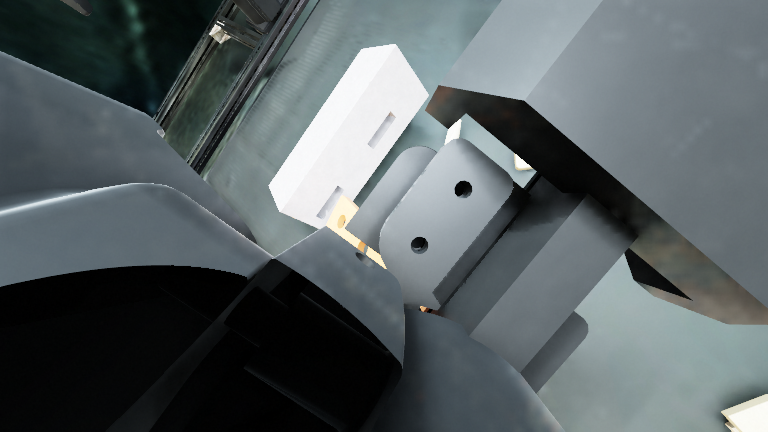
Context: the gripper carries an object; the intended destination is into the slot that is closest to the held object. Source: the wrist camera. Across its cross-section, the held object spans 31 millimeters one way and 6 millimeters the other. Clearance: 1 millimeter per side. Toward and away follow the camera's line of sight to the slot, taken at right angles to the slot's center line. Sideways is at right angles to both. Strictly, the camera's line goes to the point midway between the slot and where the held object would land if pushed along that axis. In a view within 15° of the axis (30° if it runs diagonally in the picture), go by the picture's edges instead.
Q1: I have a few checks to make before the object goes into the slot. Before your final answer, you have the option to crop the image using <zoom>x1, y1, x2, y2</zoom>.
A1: <zoom>280, 130, 410, 260</zoom>
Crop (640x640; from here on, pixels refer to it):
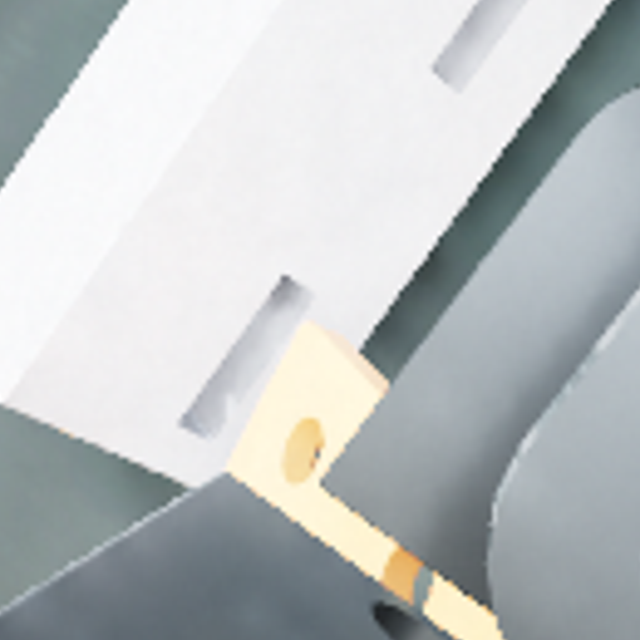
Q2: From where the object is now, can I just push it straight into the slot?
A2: Not yet. Roll the object 8 deg clockwise, as seen from its tail end. Then slide it straight in.
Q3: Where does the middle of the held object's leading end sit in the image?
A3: [277, 399]
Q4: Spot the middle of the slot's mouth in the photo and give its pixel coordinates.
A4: [247, 359]
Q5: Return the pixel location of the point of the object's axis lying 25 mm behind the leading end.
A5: [336, 472]
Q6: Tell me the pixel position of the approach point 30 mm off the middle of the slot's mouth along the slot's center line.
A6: [312, 438]
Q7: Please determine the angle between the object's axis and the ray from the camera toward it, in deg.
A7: 34
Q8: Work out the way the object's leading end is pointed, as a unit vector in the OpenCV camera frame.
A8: [-0.50, -0.46, 0.73]
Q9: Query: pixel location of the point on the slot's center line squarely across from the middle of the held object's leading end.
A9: [278, 396]
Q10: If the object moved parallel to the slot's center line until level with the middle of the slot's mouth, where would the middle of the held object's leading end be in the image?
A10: [246, 361]
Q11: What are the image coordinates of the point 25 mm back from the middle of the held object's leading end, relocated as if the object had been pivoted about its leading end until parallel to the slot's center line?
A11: [337, 472]
